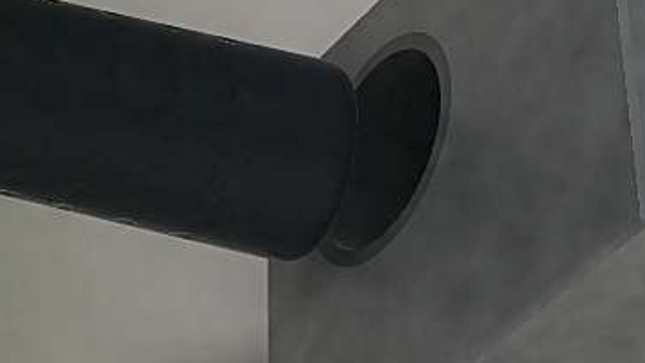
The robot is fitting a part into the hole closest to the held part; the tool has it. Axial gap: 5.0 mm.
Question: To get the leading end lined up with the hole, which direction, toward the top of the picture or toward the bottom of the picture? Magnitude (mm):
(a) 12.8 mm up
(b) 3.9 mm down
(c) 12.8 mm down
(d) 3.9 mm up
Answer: d
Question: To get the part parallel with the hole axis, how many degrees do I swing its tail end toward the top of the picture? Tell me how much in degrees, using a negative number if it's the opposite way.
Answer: 7.4
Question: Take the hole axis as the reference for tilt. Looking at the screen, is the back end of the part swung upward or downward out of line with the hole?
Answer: downward
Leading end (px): (321, 165)
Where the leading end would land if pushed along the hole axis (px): (360, 180)
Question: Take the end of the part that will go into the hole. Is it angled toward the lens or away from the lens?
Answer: Toward the lens
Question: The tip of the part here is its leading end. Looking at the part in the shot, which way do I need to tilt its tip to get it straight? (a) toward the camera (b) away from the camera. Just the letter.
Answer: b
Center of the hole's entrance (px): (378, 149)
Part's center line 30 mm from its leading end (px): (52, 102)
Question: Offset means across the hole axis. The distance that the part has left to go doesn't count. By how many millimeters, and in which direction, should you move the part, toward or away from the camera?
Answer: 1.3 mm toward the camera
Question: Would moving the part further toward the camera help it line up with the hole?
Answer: Yes
